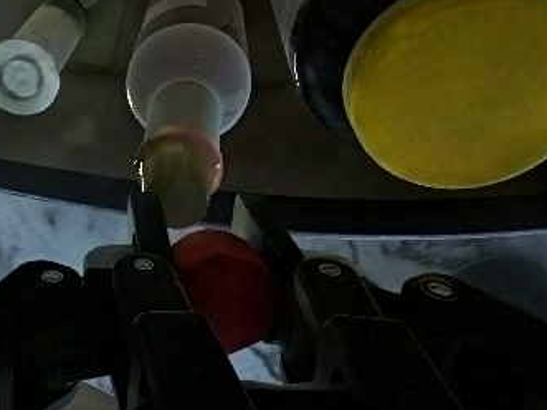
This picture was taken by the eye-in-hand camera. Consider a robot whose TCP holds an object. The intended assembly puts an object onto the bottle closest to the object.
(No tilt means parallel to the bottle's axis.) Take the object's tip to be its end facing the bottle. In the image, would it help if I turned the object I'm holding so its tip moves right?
Yes
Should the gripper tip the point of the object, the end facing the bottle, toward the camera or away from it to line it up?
Toward the camera
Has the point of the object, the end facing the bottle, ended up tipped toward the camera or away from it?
Away from it
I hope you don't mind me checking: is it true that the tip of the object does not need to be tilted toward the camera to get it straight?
No
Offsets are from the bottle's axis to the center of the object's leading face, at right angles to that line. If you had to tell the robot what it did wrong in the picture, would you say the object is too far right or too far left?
I'd say it's too far right.
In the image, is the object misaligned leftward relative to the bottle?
No
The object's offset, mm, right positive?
9.8 mm
